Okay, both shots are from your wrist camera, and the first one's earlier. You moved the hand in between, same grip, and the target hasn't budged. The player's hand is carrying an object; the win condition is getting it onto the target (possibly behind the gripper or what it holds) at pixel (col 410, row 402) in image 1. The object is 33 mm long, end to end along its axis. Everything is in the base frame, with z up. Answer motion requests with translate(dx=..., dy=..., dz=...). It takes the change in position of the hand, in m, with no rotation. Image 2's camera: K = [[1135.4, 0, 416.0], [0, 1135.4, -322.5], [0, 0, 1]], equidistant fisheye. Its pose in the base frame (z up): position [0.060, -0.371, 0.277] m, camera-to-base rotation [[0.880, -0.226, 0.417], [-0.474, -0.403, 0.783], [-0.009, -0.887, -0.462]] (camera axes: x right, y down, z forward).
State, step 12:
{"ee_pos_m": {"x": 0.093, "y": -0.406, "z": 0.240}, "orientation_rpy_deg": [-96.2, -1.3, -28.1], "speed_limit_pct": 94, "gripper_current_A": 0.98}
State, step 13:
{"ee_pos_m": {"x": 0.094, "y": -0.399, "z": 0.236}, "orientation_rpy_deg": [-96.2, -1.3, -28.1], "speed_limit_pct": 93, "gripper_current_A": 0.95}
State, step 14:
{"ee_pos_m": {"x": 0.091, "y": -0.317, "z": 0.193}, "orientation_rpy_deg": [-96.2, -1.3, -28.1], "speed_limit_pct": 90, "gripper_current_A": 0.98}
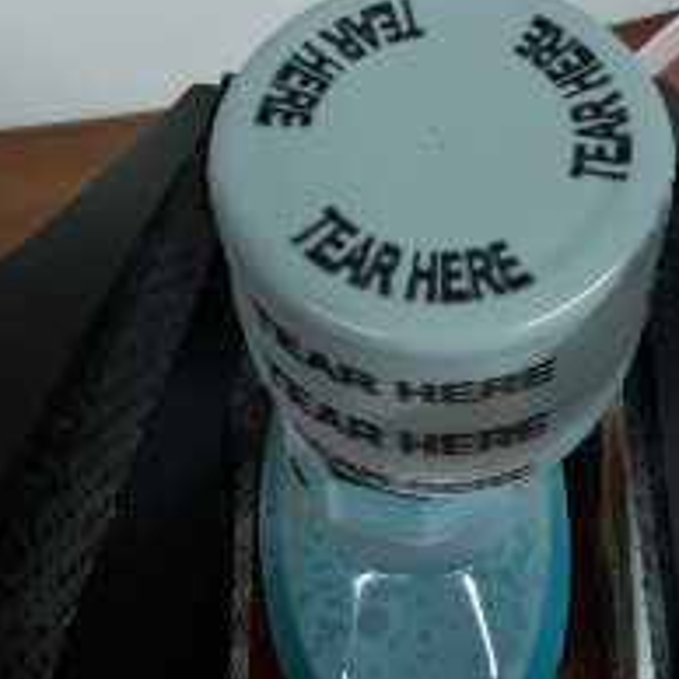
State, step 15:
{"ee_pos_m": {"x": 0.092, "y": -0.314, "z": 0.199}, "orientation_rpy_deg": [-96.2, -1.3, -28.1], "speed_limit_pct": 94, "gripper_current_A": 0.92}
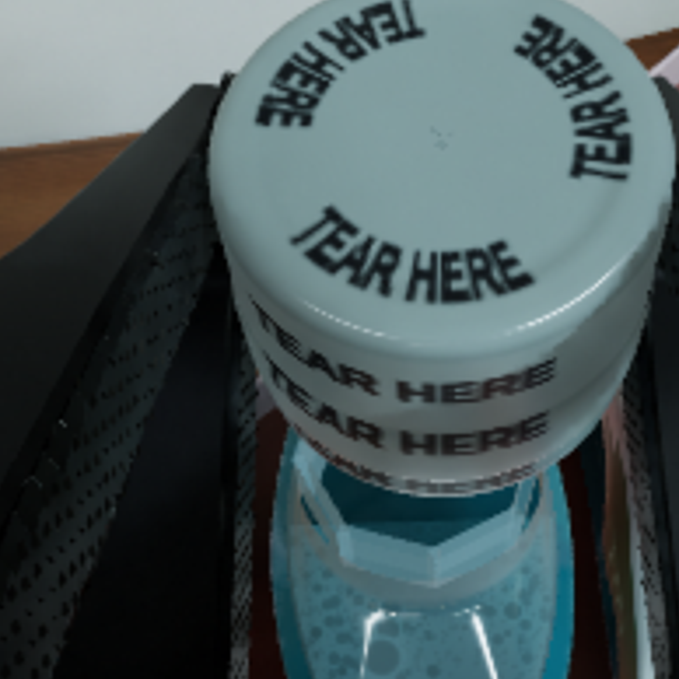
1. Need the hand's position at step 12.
{"x": 0.093, "y": -0.406, "z": 0.240}
